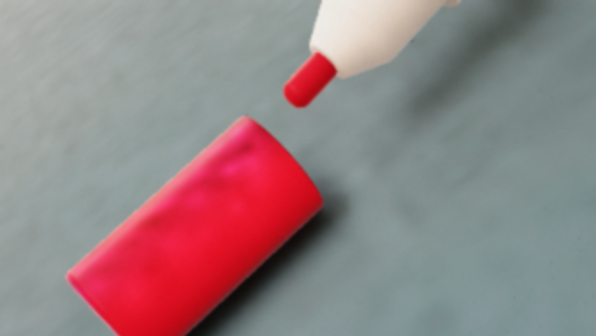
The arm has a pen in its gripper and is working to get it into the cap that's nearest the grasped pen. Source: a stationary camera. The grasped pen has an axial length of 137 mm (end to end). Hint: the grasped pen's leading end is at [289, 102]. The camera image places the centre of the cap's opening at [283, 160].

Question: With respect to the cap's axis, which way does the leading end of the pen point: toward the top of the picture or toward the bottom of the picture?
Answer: Down

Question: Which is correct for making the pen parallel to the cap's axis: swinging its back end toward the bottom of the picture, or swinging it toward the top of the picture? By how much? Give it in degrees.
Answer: Down, 5 degrees

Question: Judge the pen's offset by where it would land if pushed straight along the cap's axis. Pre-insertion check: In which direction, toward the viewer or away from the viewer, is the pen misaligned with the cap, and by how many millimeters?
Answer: Toward the viewer, 4.1 mm

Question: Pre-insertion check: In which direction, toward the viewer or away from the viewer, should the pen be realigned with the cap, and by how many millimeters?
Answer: Away from the viewer, 4.1 mm

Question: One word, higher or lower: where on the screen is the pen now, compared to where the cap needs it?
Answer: higher

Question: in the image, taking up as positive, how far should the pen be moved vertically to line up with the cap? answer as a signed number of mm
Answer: -5.0 mm
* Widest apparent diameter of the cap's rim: 106 px
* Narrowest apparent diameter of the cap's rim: 17 px
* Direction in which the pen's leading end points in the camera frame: [-0.66, 0.74, -0.10]
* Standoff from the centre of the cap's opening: 0.50 cm
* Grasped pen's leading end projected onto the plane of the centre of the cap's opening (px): [261, 128]
